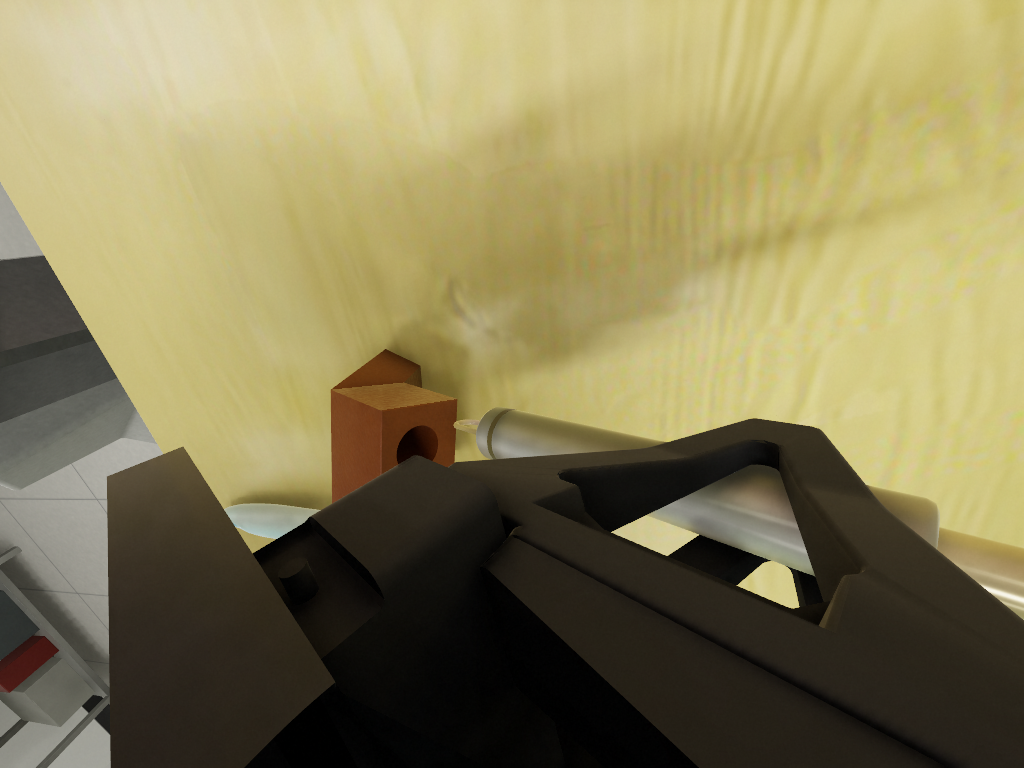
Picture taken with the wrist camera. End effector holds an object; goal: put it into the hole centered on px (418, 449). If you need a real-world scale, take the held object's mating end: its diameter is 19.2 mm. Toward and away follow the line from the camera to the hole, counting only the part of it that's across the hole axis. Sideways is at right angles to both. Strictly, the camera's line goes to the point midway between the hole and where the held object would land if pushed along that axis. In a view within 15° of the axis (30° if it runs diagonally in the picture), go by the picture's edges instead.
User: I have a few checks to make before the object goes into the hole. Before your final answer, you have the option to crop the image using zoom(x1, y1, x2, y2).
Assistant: zoom(360, 250, 600, 490)
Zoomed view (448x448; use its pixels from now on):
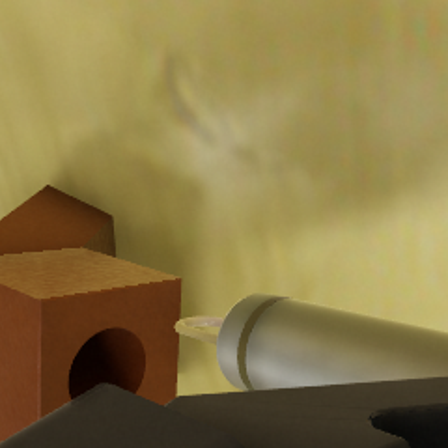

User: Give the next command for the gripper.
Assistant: Tilt the object's rear end 2° down in the image and 5° away from the camera, pivoting on its leading end. Shift the object 16 mm down in the image and 1 mm toward the camera. Then push it straight in.
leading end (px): (186, 321)
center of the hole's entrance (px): (108, 372)
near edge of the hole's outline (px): (73, 359)
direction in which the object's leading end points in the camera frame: [-0.70, -0.11, 0.71]

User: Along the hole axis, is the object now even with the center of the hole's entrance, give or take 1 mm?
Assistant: no
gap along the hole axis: 15 mm
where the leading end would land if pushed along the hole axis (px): (141, 305)
